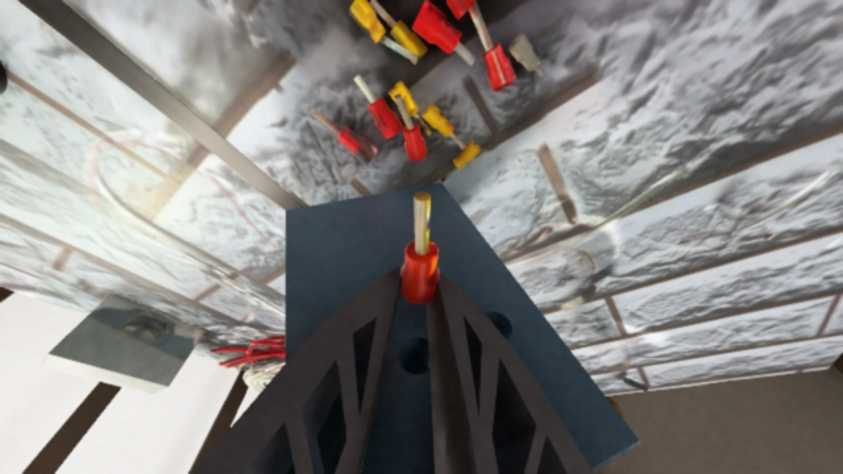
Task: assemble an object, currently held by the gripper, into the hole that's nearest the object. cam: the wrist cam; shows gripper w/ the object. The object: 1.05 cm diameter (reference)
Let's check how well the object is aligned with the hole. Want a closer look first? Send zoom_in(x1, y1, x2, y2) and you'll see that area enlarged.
zoom_in(250, 140, 530, 420)
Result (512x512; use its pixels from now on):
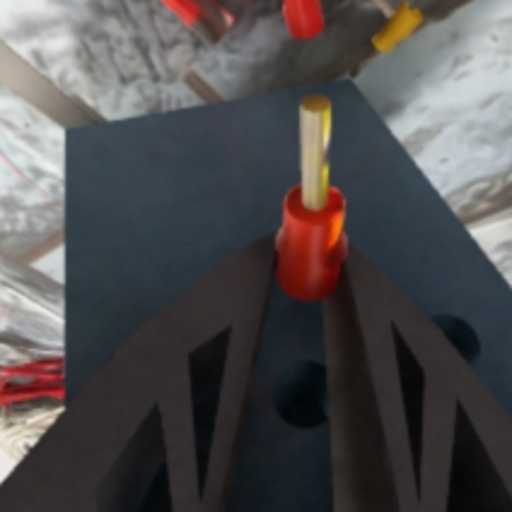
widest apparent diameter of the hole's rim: 68 px
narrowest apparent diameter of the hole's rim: 67 px
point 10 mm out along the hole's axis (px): [306, 366]
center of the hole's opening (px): [305, 392]
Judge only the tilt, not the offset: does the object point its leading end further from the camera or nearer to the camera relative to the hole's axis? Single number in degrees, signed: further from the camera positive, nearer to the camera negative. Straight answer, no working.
0
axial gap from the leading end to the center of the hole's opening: 21.5 mm
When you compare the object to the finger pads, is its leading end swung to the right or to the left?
right
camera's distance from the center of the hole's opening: 9.2 cm
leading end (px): [309, 273]
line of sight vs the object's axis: 35°
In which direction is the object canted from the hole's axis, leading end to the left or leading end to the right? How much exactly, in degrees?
1° left
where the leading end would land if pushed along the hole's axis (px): [306, 339]
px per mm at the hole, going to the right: 5.8
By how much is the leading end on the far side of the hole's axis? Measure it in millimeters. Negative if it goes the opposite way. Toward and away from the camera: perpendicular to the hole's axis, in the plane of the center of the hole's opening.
+9.9
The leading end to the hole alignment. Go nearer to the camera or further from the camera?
nearer
